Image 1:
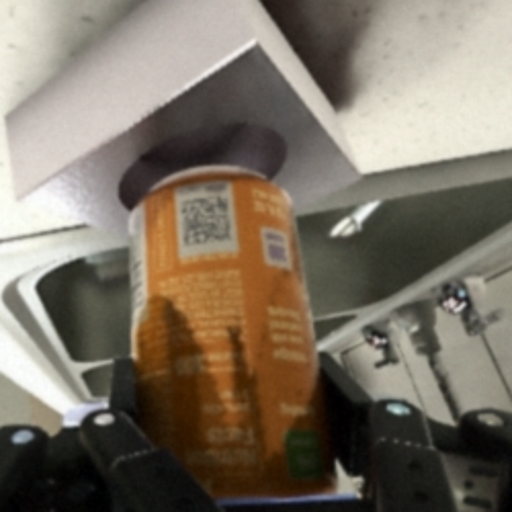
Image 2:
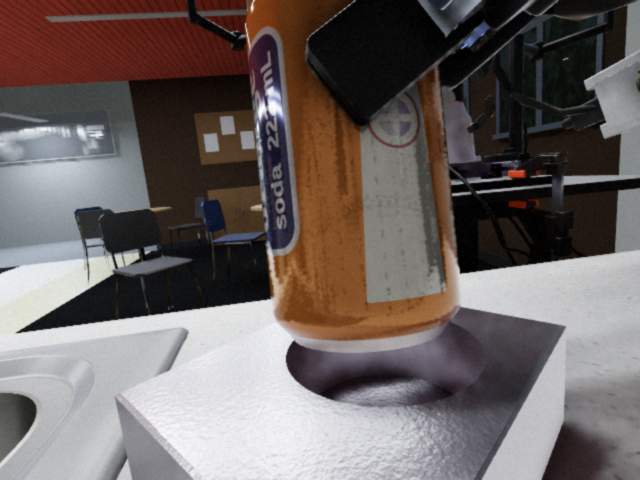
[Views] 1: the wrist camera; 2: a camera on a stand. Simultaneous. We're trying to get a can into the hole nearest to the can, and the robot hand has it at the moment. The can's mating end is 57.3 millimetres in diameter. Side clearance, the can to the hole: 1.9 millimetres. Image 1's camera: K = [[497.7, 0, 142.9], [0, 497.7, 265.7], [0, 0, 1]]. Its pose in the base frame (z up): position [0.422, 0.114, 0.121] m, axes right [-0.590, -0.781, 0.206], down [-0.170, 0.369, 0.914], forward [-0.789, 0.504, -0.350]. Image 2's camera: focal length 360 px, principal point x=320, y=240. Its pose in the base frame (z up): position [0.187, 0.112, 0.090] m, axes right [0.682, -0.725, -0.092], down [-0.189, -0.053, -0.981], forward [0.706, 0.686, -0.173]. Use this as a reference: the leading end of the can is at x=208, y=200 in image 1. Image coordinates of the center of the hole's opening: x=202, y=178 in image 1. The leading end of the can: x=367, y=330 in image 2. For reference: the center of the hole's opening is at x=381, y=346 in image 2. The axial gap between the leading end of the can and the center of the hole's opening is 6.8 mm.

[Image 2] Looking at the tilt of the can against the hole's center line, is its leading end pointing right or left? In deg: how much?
right, 2 deg

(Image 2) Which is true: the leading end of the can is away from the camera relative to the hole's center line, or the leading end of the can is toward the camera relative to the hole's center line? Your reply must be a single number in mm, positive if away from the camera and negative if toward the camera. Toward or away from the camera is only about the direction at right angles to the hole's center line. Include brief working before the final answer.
Image 2: leading end at x=367, y=330, hole at x=381, y=346
Image 1: leading end at x=208, y=200, hole at x=202, y=178
Let g be the gap along the axis, d the offset away from image 2's camera, and s the offset to the right in image 2
s ≈ -3.9 mm
In image 2 it looks 5.0 mm out along the axis: 0.89 g + 0.45 d + 0.01 s = 5.0
In image 1 it looks -0.1 mm across the axis (right is positive): -0.86 d + 0.51 s = -0.1
Solving: g = 6.8 mm, d = -2.2 mm
Final answer: -2.2

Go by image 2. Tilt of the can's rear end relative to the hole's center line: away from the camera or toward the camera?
away
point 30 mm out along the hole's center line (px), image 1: x=224, y=254
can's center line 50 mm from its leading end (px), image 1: x=220, y=336
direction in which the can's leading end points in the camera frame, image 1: [-0.03, -0.93, 0.37]
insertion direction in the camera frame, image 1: [-0.21, -0.91, 0.35]
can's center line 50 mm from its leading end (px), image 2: x=350, y=171
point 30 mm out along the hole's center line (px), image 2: x=374, y=255
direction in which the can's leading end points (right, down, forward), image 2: [0.10, 0.99, 0.00]
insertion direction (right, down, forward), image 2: [0.09, 0.98, 0.17]
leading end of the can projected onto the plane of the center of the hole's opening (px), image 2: x=368, y=350
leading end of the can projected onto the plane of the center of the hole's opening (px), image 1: x=203, y=184

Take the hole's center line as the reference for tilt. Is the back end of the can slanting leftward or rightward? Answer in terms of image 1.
It slants leftward.
